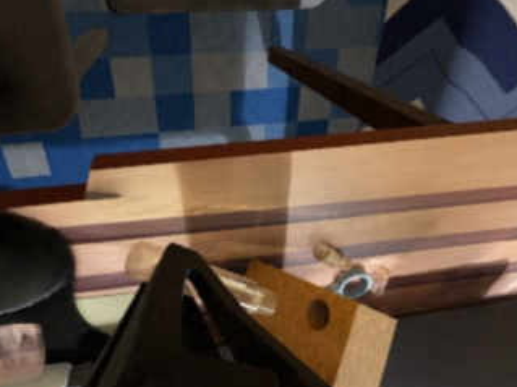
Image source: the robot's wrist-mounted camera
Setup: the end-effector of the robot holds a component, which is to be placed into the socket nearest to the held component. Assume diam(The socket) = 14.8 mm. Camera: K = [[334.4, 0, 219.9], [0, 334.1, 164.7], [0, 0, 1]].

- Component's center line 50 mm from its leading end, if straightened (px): [176, 268]
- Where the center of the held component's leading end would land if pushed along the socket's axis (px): [313, 320]
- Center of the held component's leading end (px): [269, 303]
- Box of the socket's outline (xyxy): [306, 299, 329, 330]
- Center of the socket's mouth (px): [317, 314]
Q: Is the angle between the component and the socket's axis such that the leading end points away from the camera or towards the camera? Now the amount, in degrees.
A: Away, 1 degree
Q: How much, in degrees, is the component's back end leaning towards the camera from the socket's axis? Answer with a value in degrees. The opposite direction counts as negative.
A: 1
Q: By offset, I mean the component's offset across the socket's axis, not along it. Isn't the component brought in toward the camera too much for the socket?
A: No
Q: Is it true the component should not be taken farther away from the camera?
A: Yes
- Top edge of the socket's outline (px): [321, 299]
